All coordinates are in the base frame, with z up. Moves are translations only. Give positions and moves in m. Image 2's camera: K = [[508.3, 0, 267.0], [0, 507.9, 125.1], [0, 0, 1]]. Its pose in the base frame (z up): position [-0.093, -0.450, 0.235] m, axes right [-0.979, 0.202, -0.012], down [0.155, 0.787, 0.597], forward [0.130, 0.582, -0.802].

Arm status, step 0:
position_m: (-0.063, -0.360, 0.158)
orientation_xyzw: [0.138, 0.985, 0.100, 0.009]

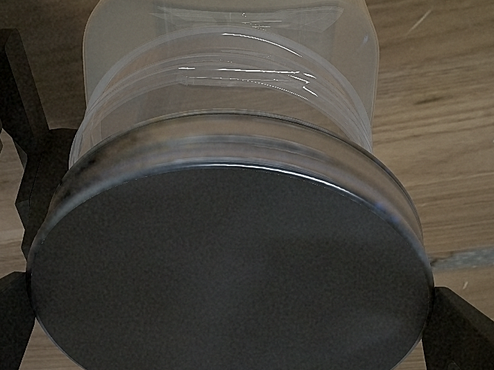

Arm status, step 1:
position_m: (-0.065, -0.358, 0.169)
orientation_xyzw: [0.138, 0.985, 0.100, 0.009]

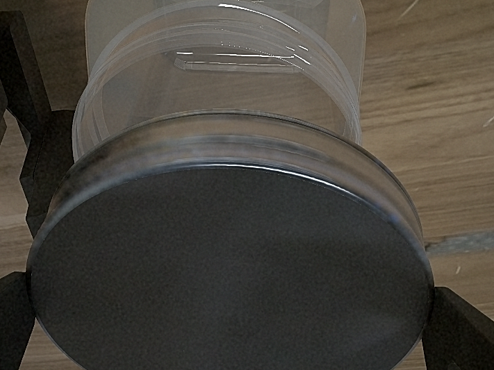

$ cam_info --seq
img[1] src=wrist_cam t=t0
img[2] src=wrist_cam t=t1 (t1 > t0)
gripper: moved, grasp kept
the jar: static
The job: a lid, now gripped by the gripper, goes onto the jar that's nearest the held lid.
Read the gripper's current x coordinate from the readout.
-0.065 m
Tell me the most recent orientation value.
[0.138, 0.985, 0.100, 0.009]
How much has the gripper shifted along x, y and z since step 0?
(-0.002, 0.002, 0.011)
